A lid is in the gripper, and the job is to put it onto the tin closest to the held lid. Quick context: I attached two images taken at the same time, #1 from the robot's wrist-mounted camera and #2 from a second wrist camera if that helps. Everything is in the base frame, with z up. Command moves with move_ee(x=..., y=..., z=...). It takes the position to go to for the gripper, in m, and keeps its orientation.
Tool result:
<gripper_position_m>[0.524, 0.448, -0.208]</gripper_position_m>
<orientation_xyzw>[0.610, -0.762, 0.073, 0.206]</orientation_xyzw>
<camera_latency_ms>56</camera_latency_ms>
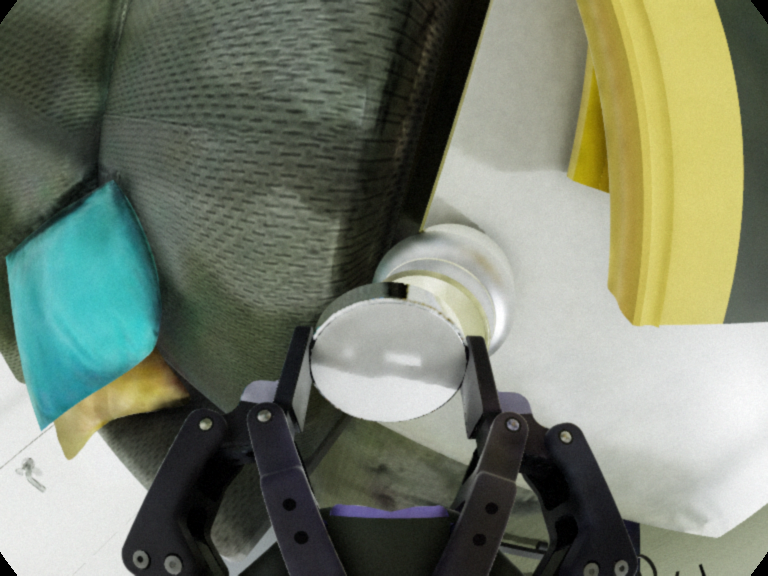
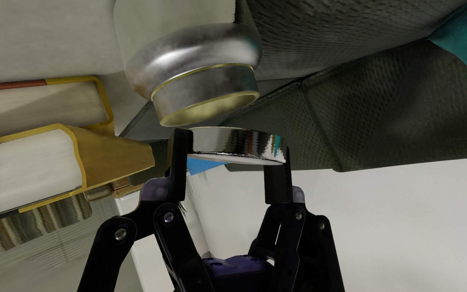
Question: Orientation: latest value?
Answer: [0.610, -0.762, 0.073, 0.206]
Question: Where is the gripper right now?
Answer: [0.524, 0.448, -0.208]
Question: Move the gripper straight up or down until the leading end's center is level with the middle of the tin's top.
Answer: move_ee(x=0.524, y=0.448, z=-0.227)
